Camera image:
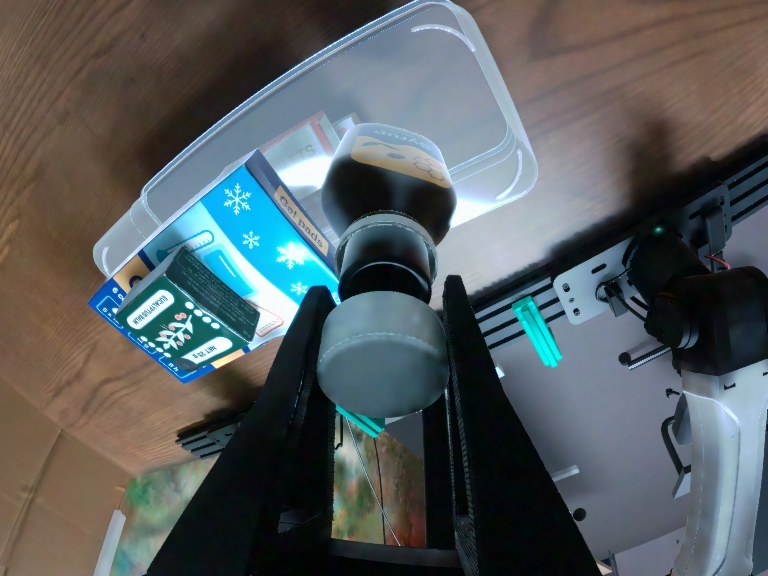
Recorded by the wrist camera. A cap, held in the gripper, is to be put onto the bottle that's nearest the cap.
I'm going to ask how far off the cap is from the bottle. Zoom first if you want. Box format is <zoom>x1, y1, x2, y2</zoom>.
<zoom>300, 210, 490, 400</zoom>
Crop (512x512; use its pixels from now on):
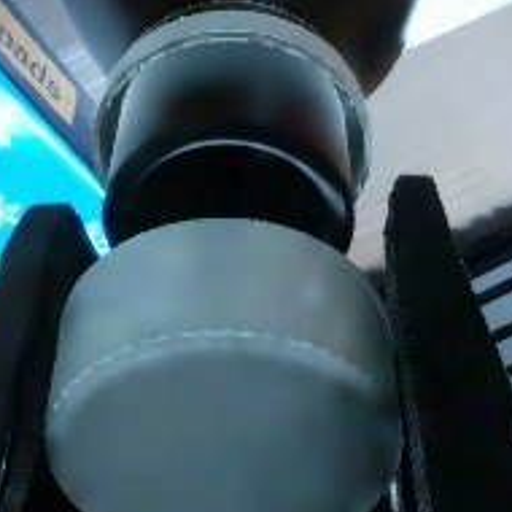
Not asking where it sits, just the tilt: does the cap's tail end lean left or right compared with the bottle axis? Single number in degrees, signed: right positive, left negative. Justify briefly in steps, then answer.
Leading end at (225, 349)
10 mm back along its center line: (223, 430)
If it were straight, that would be at (221, 431)
The difference has a component of 1.5 px right
At about 11.74 px/mm, that's 1.5 / 11.74 = 0.1 mm
Its tail end leans asin(0.1 / 10) = 1° that way, so its leading end points left
Final answer: +1
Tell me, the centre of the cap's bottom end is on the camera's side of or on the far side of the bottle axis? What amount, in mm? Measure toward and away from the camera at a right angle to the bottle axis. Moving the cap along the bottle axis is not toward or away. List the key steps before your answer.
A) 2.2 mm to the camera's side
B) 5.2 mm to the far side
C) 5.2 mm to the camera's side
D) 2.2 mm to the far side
Leading end at (225, 349), bottle at (228, 228)
Gap along the axis ≈ 11.4 mm
Pushed straight on, it lands at (228, 269)
Its miss has a component of 40.5 px away from the camera
Scale that way ≈ 7.82 px/mm
Offset = 40.5 / 7.82 = 5.2 mm
Final answer: B
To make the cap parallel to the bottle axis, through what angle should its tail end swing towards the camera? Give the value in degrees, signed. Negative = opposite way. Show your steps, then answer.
Leading end at (225, 349)
10 mm back along its center line: (223, 430)
If it were straight, that would be at (221, 431)
The difference has a component of 1.3 px towards the camera
At about 7.59 px/mm, that's 1.3 / 7.59 = 0.2 mm
Its tail end leans asin(0.2 / 10) = 1° that way, so its leading end points away from the camera
Final answer: -1
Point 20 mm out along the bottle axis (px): (222, 378)
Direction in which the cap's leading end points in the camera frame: [0.01, -0.59, 0.80]
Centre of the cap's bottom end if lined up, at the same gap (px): (225, 308)
